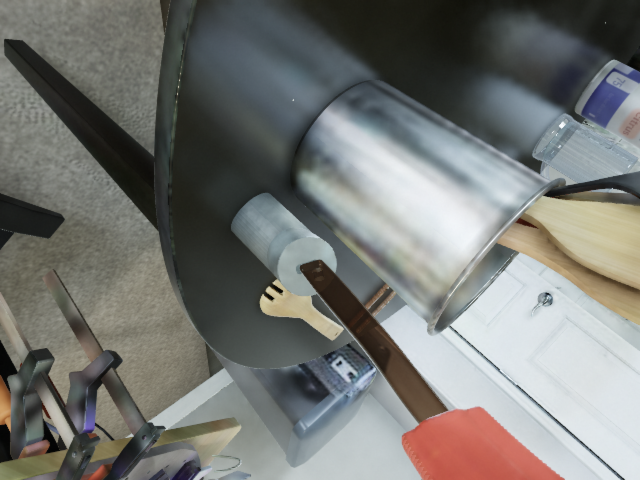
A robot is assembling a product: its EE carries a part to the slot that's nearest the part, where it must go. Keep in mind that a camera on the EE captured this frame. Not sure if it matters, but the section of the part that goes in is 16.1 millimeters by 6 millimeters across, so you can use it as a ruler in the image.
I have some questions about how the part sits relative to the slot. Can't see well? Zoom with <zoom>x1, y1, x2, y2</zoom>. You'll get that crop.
<zoom>260, 220, 360, 320</zoom>
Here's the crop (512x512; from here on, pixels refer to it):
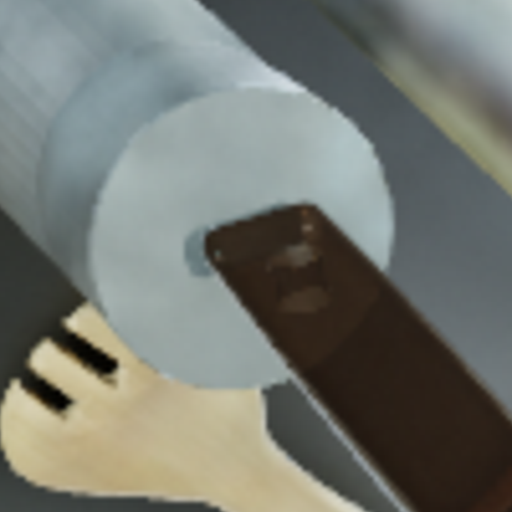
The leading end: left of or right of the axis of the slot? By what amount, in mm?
left, 1.6 mm
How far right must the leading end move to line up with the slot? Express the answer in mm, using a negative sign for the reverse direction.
1.6
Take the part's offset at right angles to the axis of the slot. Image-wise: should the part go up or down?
Down
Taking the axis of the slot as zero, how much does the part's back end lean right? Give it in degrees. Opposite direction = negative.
-2
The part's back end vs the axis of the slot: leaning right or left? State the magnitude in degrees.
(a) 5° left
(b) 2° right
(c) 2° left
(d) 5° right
c
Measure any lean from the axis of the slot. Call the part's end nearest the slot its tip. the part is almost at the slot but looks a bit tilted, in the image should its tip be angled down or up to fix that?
its tip should be angled down.
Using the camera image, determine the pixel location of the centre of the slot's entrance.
(244, 240)
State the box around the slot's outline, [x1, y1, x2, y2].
[183, 203, 304, 277]
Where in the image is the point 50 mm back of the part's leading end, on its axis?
(376, 367)
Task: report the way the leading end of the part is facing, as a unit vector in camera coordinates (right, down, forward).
[-0.27, -0.25, 0.93]
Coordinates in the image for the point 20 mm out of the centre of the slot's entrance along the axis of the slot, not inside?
(291, 281)
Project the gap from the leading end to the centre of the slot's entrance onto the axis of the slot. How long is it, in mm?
11.6 mm
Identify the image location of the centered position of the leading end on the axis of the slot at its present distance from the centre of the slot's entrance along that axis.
(270, 263)
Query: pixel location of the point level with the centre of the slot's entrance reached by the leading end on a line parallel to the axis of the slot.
(233, 208)
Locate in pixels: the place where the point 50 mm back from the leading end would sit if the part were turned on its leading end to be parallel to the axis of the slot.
(394, 347)
